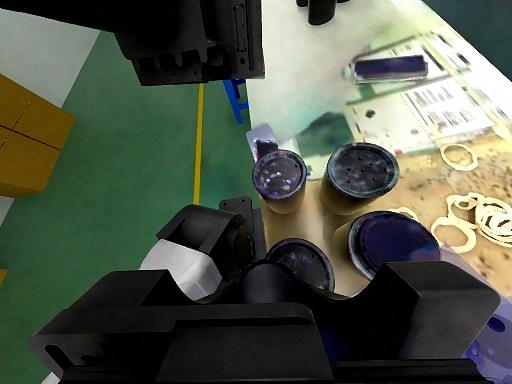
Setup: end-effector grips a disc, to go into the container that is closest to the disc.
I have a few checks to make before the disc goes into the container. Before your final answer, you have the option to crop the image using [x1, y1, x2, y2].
[170, 174, 380, 384]
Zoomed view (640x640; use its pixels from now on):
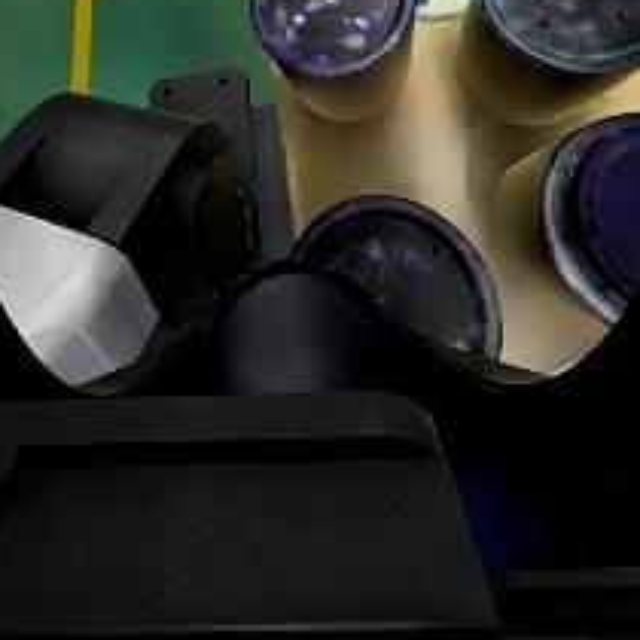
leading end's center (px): (298, 358)
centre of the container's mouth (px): (384, 306)
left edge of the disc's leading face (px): (207, 356)
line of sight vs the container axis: 8°
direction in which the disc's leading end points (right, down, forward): [0.04, 0.37, 0.93]
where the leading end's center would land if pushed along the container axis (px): (303, 350)
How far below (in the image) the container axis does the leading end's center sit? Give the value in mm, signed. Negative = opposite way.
14
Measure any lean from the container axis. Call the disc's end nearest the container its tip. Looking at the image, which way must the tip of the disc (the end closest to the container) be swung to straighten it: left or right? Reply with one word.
right
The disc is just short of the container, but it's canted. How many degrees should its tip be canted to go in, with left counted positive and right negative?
-13°
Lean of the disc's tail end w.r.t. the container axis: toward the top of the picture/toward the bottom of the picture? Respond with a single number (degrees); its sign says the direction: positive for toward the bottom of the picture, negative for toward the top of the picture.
-1
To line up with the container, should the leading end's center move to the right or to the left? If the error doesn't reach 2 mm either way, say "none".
right
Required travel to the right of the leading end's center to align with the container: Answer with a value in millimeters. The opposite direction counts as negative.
28
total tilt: 13°
